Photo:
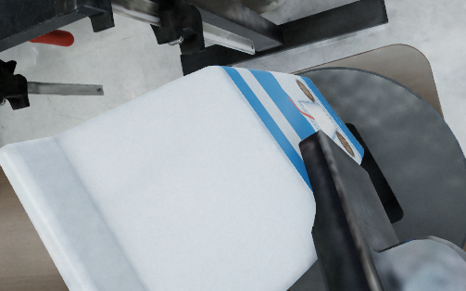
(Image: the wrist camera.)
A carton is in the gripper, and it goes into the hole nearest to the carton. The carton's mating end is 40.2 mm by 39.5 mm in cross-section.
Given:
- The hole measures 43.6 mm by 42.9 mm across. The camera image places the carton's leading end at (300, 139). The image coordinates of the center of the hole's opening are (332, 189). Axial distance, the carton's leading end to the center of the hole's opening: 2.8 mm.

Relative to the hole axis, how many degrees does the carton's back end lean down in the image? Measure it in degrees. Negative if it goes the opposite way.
1
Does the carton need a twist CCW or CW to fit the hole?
It needs an 8° twist CW.
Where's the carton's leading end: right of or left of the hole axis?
left
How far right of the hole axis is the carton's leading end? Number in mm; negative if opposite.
-13
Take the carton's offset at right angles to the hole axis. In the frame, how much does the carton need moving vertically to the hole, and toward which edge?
21 mm, toward the bottom edge
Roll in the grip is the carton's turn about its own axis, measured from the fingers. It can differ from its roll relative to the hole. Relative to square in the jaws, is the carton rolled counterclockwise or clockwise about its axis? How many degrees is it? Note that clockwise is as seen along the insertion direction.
4 deg counterclockwise
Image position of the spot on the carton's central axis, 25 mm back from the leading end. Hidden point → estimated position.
(281, 151)
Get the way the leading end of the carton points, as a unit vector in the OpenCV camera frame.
[0.34, -0.06, 0.94]
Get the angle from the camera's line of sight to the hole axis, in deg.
19
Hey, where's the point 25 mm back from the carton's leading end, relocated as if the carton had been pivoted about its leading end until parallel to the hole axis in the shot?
(281, 149)
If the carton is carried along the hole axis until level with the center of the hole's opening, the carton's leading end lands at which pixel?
(302, 139)
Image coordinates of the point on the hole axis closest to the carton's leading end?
(330, 191)
